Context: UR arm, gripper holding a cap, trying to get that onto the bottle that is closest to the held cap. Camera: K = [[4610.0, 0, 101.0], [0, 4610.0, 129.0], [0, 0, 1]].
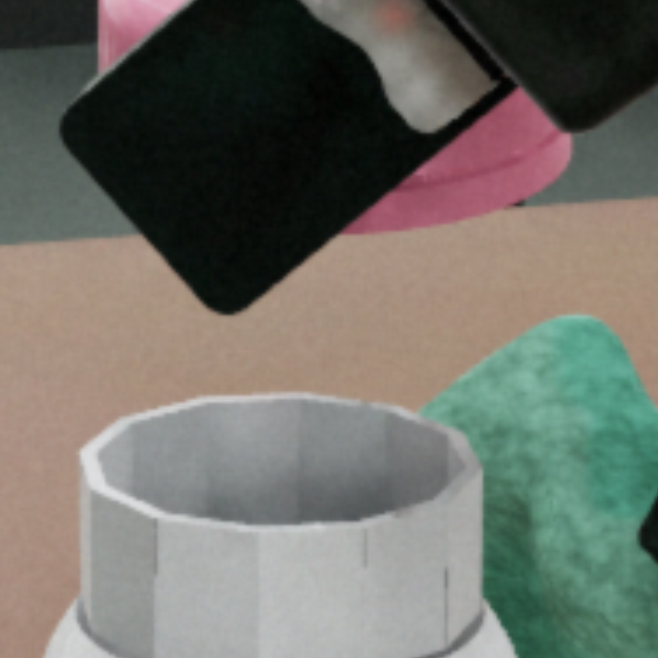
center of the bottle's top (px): [279, 459]
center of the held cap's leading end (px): [335, 147]
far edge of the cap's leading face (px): [334, 67]
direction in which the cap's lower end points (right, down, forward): [0.03, 0.94, 0.35]
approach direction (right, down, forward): [0.01, 0.96, 0.28]
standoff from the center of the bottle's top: 25.4 mm
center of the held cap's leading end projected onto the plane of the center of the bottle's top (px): [335, 426]
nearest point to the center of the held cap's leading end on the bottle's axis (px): [279, 175]
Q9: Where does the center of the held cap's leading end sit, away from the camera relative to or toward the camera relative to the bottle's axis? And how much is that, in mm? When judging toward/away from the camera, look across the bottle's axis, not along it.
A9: 8.2 mm away
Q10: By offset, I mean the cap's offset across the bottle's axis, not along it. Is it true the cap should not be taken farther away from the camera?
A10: Yes
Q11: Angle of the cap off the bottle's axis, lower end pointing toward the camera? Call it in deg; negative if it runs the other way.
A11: -4.4
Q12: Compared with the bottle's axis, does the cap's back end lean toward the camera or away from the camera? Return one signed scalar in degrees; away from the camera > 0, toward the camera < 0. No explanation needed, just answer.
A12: -4.4
